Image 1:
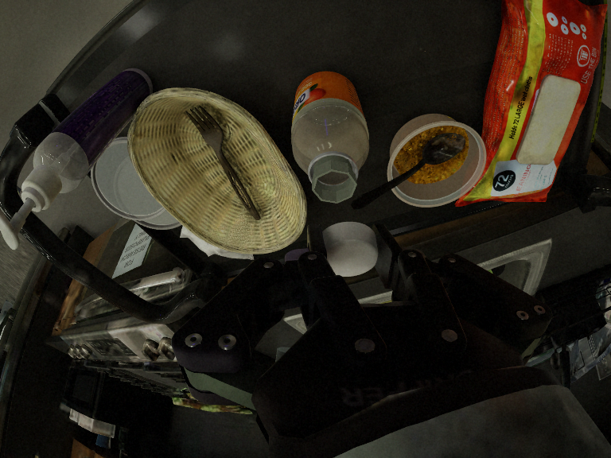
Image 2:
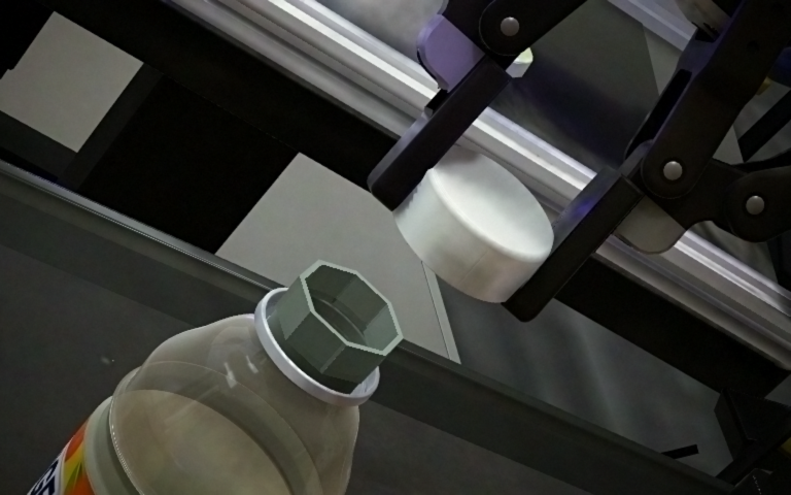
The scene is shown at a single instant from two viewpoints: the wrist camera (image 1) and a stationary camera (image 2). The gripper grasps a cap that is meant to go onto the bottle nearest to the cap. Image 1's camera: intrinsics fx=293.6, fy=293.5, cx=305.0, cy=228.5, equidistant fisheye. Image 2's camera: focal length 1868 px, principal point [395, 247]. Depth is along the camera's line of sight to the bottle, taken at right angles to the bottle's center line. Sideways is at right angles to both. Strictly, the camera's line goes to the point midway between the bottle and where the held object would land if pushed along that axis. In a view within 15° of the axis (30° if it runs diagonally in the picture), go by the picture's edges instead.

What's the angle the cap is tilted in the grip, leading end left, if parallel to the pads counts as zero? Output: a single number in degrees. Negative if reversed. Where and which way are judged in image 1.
-3
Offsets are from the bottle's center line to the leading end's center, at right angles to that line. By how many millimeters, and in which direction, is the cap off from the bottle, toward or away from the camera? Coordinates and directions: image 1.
11.6 mm away from the camera
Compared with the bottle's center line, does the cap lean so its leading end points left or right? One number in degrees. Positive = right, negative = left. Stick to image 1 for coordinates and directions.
1
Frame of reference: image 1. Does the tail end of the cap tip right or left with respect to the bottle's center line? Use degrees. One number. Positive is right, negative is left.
-1
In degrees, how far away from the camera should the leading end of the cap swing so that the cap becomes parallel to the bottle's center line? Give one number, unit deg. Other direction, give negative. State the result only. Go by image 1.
-1
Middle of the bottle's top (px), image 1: [334, 187]
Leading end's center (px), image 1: [346, 241]
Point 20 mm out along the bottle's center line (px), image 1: [336, 209]
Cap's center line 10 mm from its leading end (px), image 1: [348, 255]
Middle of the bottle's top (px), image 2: [352, 306]
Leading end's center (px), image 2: [455, 243]
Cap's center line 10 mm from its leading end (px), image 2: [483, 212]
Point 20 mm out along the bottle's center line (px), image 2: [404, 250]
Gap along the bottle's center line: 3.50 cm
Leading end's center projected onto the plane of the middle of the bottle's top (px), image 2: [361, 345]
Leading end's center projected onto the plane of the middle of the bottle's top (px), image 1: [342, 200]
